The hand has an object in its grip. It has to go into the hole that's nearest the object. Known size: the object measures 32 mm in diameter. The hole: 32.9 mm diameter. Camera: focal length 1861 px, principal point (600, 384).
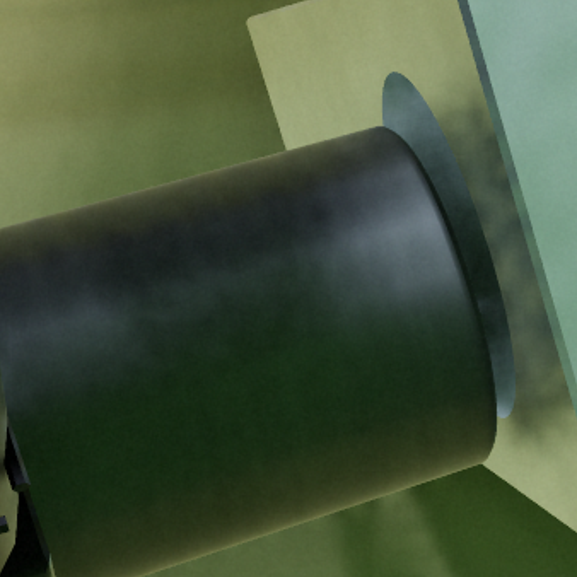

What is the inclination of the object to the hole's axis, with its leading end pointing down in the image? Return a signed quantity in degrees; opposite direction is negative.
1

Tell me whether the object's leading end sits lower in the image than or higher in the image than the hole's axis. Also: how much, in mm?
4 mm lower

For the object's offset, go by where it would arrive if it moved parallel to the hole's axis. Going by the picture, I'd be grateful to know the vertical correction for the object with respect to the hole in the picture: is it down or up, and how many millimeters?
Up, 4 mm

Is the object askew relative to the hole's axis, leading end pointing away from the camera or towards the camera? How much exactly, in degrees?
2 deg away

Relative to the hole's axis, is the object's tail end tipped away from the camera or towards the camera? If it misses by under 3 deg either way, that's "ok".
ok
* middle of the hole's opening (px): (445, 247)
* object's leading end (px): (433, 295)
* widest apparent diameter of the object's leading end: 351 px
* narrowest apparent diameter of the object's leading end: 79 px
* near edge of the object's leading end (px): (474, 283)
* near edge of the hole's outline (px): (483, 232)
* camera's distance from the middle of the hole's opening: 17.1 cm
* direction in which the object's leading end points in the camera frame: [0.91, -0.30, 0.29]
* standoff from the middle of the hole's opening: 2 mm
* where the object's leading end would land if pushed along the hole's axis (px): (458, 286)
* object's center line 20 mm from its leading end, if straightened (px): (221, 364)
